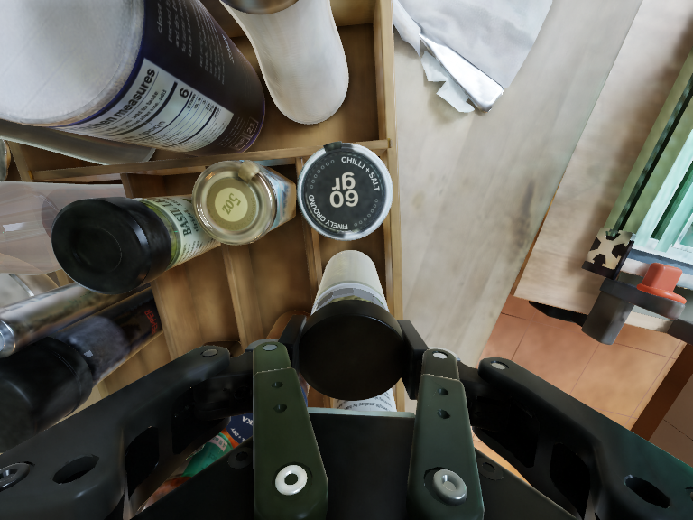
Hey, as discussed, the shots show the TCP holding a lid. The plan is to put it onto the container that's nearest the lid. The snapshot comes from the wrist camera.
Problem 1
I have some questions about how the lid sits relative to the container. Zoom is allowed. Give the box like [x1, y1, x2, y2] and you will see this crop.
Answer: [240, 230, 420, 410]
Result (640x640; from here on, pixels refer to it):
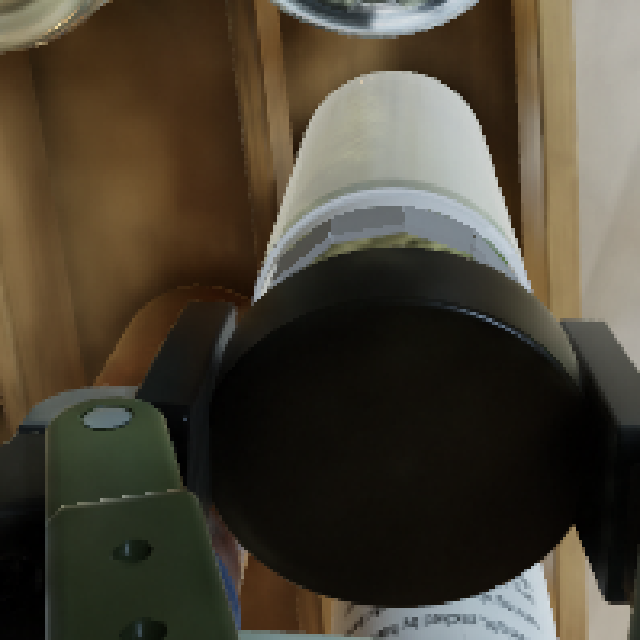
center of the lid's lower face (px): (398, 402)
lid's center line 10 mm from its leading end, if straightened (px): (398, 444)
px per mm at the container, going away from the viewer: 5.8
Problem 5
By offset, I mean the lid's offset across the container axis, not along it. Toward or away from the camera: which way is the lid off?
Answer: Toward the camera
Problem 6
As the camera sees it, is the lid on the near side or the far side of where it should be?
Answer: the near side
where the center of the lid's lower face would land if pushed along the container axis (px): (397, 344)
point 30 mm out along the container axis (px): (393, 476)
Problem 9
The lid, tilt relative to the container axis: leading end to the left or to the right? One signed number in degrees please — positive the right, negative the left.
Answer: 0
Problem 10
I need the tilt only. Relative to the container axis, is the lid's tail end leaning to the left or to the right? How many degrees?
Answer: 0°
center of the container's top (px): (392, 356)
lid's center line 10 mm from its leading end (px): (398, 453)
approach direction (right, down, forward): [0.01, -0.25, 0.97]
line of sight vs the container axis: 29°
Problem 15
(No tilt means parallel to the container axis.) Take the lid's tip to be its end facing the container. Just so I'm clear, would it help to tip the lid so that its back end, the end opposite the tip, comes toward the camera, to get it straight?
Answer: Yes
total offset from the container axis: 2.3 mm
